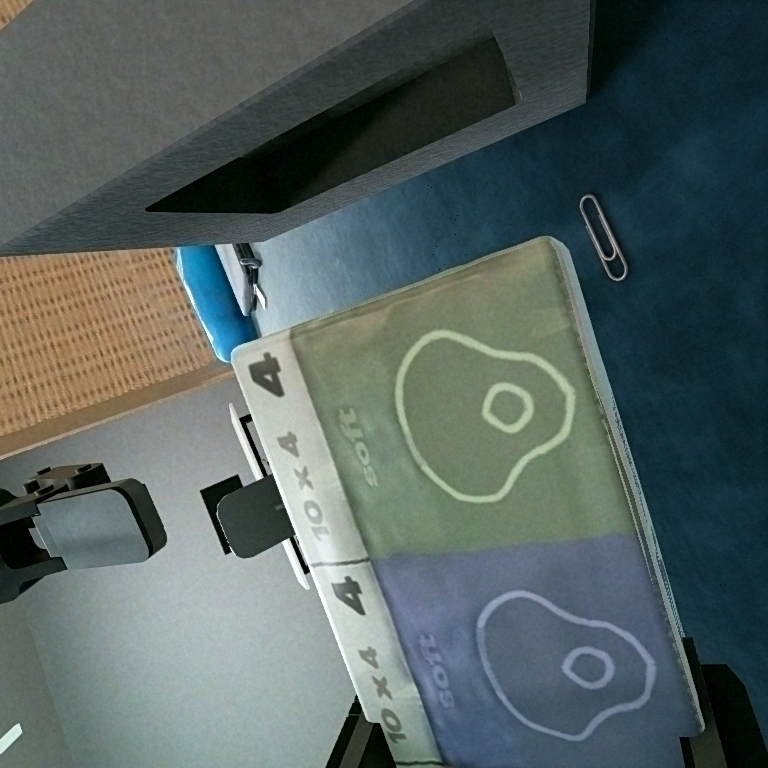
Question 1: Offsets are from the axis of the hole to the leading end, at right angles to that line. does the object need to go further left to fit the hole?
yes
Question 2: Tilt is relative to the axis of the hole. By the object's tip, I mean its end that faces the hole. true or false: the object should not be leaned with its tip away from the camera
true
